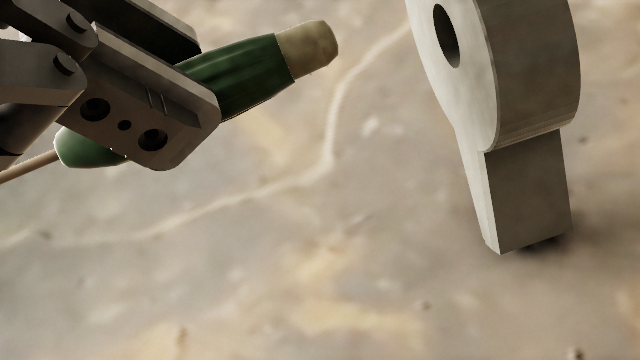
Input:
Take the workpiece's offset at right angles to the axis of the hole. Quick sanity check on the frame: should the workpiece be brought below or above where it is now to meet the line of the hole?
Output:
Below
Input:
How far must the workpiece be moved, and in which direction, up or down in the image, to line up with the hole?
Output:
7.8 mm down
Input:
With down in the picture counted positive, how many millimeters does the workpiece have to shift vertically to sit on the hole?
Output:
7.8 mm
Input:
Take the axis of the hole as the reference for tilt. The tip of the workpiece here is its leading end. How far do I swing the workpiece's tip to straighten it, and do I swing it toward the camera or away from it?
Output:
11.9°, away from the camera
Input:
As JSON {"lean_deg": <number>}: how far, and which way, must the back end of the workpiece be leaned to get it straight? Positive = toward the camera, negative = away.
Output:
{"lean_deg": 11.9}
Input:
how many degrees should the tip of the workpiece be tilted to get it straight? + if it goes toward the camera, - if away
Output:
-11.9°
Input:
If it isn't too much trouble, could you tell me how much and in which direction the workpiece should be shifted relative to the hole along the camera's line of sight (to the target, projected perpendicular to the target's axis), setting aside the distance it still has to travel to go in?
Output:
4.8 mm away from the camera
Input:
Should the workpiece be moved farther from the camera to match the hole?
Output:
Yes
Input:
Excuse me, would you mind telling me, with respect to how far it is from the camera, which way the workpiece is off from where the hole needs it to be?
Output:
Too near the camera
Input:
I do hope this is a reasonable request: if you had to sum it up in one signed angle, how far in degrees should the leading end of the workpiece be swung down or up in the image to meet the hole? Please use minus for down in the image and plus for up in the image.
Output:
-5.4°
